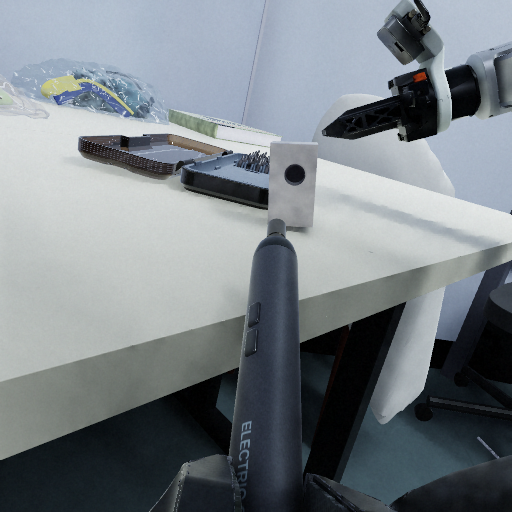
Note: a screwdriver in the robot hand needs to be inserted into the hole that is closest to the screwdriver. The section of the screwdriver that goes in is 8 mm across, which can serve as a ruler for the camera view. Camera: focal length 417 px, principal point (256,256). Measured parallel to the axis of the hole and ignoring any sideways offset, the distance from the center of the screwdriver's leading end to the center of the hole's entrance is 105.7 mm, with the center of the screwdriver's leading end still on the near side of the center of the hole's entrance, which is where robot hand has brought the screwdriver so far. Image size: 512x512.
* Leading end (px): (276,225)
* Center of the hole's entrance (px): (294,175)
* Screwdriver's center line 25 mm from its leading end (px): (274,264)
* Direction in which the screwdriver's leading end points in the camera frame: [0.07, -0.60, 0.80]
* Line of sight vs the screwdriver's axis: 32.7 degrees
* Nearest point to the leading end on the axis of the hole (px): (289,208)
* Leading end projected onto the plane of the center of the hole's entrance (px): (286,186)

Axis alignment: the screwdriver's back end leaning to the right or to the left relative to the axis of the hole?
Right

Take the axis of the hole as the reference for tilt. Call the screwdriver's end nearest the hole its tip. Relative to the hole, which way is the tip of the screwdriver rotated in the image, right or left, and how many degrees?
Left, 1.9 degrees

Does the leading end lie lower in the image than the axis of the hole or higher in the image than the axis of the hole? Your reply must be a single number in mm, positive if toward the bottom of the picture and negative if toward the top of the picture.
7.4

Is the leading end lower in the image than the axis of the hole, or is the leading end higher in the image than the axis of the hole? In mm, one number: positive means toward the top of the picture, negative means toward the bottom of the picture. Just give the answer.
-7.4

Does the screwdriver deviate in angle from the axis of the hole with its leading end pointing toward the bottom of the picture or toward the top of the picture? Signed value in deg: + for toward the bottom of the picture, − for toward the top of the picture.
-18.8

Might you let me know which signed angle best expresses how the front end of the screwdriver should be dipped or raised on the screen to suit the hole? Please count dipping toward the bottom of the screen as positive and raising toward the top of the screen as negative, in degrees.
+18.8°

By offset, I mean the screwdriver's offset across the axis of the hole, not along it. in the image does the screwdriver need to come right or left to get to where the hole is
right

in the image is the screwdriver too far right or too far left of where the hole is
too far left
